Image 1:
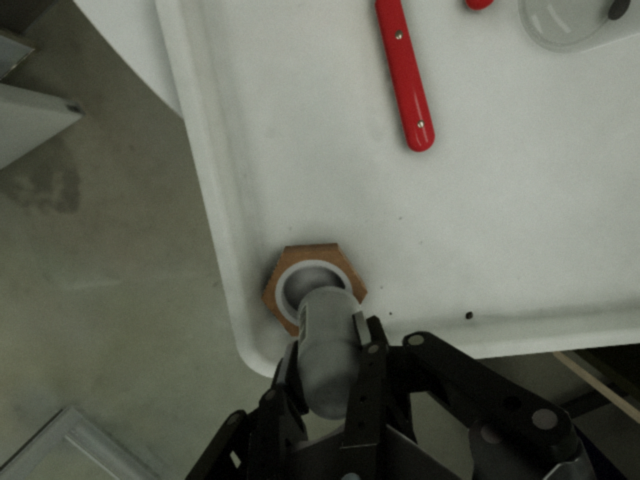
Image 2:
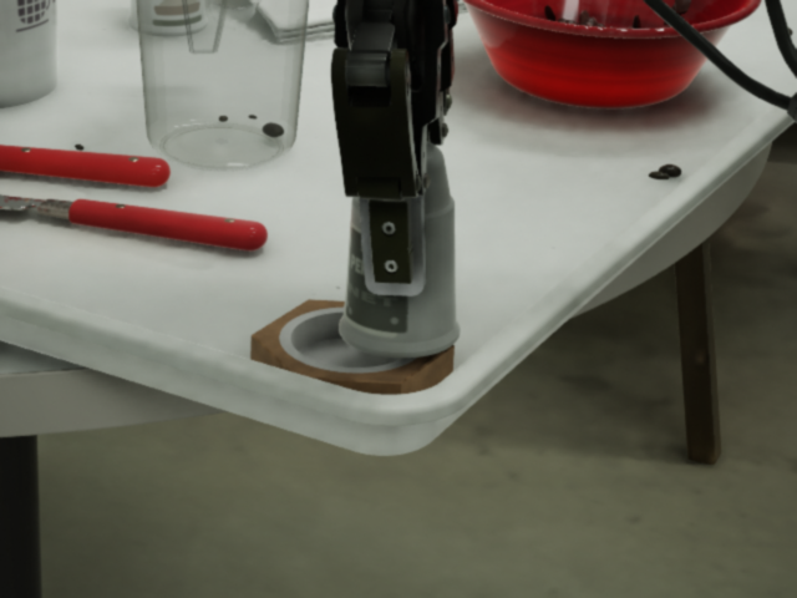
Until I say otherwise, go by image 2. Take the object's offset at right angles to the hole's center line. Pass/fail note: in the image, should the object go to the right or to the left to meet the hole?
To the left

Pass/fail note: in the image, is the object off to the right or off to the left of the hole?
Off to the right

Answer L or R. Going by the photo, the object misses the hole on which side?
R

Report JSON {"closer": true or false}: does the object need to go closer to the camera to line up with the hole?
{"closer": true}

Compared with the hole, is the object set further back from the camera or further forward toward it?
Further back

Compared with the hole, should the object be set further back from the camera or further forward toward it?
Further forward
